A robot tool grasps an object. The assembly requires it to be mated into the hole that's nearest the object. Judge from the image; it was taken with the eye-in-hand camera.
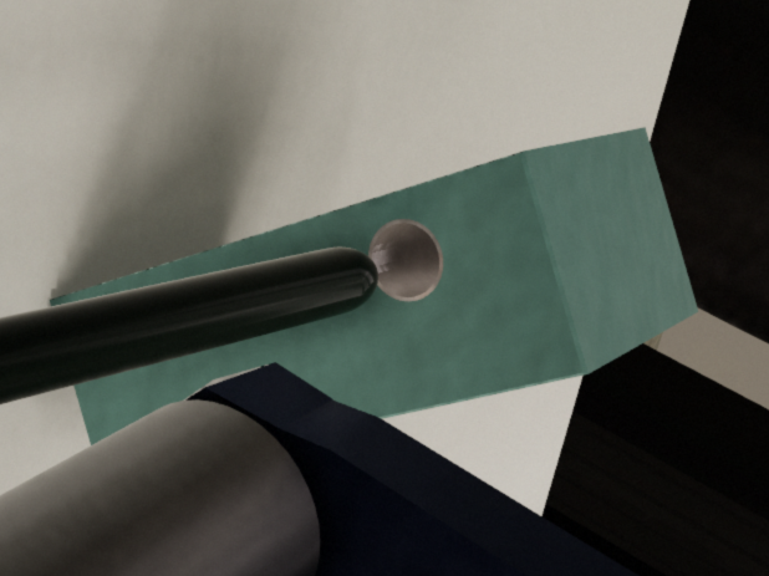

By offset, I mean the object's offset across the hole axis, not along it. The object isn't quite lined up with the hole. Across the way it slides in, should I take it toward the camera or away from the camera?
toward
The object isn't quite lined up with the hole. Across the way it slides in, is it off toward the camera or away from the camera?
away
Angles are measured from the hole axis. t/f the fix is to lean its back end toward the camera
true
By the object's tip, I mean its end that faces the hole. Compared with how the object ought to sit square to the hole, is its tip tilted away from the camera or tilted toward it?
Toward it
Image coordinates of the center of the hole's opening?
(405, 260)
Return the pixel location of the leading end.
(368, 273)
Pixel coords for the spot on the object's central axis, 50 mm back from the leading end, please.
(42, 350)
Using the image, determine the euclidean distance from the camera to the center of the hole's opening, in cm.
17.9 cm
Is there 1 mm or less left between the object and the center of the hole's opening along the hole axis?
no
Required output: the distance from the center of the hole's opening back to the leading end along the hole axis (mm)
5.4 mm
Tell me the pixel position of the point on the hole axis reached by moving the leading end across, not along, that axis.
(383, 266)
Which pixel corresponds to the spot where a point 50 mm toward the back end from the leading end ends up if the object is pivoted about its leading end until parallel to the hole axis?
(102, 353)
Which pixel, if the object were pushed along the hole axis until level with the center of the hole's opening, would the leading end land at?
(390, 266)
